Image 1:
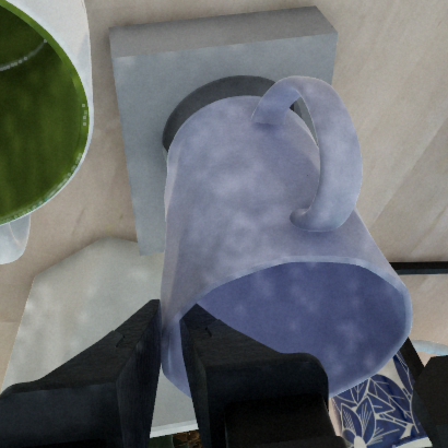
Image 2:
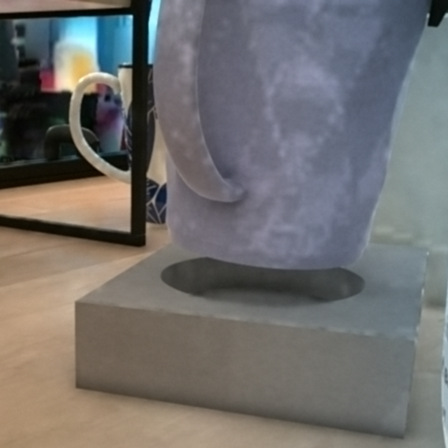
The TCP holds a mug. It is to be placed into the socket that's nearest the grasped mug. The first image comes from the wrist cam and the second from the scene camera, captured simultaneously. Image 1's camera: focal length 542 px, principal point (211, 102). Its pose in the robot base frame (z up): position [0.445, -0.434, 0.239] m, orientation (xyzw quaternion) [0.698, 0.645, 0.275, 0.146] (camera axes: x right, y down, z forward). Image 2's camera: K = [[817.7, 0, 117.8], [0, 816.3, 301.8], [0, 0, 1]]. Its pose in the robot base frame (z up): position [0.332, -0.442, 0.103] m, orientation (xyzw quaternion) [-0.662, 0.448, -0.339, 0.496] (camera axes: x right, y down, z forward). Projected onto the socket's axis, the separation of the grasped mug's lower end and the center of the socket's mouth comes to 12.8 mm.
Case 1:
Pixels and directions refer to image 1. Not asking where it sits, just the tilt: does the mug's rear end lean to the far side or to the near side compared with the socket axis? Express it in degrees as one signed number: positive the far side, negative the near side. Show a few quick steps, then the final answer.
If it were straight, the mug would be seen about 42° from end-on
It's seen about 40° from end-on
Its rear end leans 42 - 40 = 2° to the near side, so its leading end points to the far side
Answer: -2

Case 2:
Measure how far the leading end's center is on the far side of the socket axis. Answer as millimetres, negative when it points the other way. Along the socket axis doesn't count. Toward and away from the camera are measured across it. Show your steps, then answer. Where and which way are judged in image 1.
Image 1: leading end at (239, 154), socket at (233, 136)
Image 2: leading end at (263, 241), socket at (261, 277)
Let g be the gap along the axis, d the offset away from image 1's camera, and s the offset to the right in image 1
s ≈ -0.4 mm
In image 1 it looks 8.9 mm out along the axis: 0.65 g + 0.76 d = 8.9
In image 2 it looks 12.6 mm out along the axis: 0.97 g + 0.24 d - 0.02 s = 12.6
Solving: g = 12.8 mm, d = 0.8 mm
Answer: 0.8

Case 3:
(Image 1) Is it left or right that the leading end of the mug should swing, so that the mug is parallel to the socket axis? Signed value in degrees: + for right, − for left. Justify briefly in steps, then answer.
Leading end at (239, 154)
50 mm back along its center line: (259, 231)
If it were straight, that would be at (268, 231)
The difference has a component of 8.1 px left
At about 2.44 px/mm, that's 8.1 / 2.44 = 3.3 mm
Its rear end leans asin(3.3 / 50) = 4° that way, so its leading end points right
Answer: -4
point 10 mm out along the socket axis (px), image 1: (238, 149)
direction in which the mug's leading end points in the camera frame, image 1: [-0.12, -0.55, 0.83]
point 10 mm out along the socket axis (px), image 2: (262, 249)
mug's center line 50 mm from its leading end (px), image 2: (282, 97)
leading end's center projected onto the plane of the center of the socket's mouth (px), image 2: (261, 276)
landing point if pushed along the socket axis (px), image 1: (233, 138)

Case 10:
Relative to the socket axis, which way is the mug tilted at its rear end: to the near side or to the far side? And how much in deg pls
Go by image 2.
near side, 2°

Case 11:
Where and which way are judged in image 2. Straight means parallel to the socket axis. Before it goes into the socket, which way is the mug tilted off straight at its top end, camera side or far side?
Camera side
